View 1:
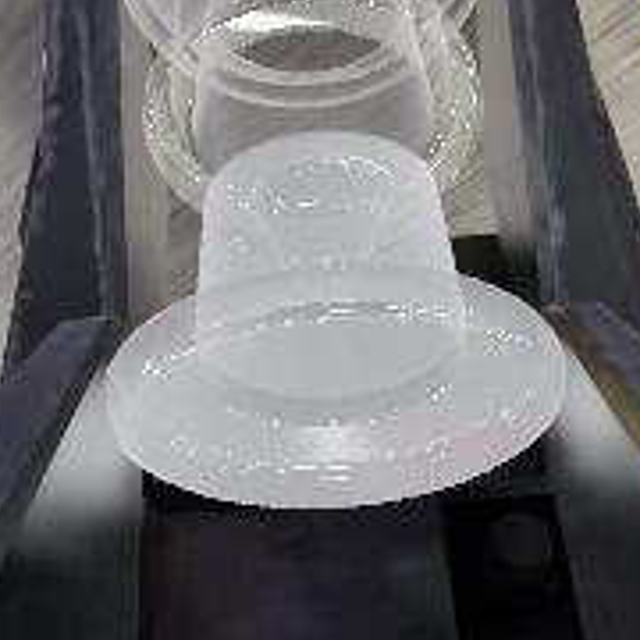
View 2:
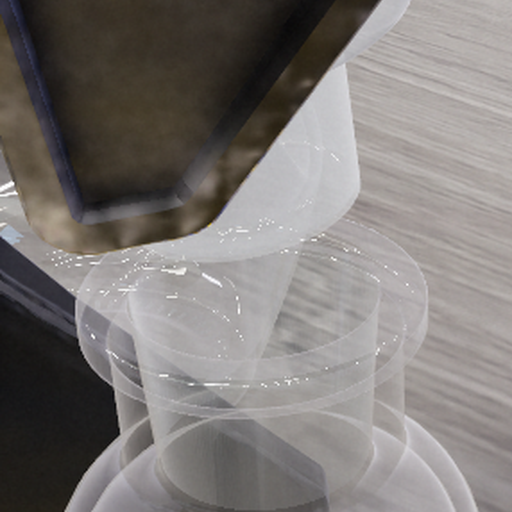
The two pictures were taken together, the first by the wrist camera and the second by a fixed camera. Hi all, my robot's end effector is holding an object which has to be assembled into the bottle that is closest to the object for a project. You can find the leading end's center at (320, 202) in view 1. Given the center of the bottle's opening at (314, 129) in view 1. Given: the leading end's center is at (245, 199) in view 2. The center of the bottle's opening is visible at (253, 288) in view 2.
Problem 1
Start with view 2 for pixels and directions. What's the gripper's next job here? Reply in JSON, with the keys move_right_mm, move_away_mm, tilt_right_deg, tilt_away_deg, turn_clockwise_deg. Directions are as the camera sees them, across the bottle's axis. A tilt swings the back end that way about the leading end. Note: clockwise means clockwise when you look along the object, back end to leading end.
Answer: {"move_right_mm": 0.1, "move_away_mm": 0.2, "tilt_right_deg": 9, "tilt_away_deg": 1, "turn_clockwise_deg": 0}
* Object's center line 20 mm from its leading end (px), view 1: (335, 397)
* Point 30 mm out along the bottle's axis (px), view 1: (332, 378)
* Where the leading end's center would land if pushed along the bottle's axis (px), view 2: (252, 289)
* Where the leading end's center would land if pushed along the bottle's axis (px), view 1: (315, 130)
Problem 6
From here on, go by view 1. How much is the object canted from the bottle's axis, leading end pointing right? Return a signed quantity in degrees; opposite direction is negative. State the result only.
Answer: -0.1
